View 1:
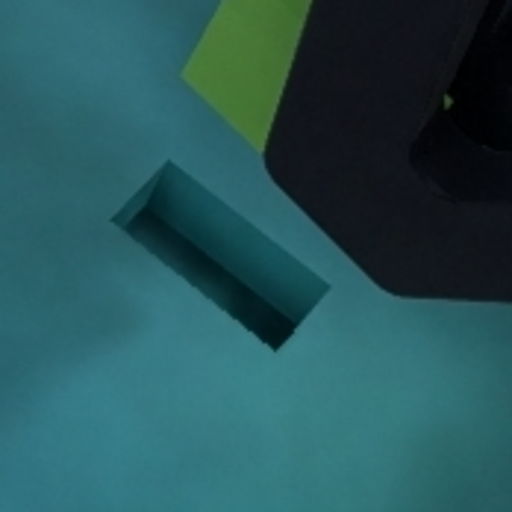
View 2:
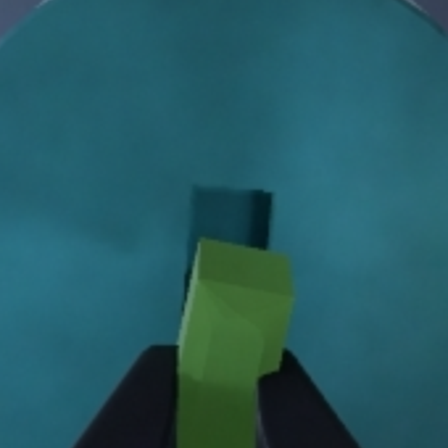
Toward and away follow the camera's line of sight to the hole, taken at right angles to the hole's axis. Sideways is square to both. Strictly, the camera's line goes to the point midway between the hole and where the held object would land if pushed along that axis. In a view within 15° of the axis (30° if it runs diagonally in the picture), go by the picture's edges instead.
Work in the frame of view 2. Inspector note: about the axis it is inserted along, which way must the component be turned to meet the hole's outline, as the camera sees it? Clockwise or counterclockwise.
counterclockwise
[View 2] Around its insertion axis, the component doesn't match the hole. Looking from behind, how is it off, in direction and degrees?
Clockwise by 7°
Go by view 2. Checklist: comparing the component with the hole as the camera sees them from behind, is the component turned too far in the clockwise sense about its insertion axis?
Yes
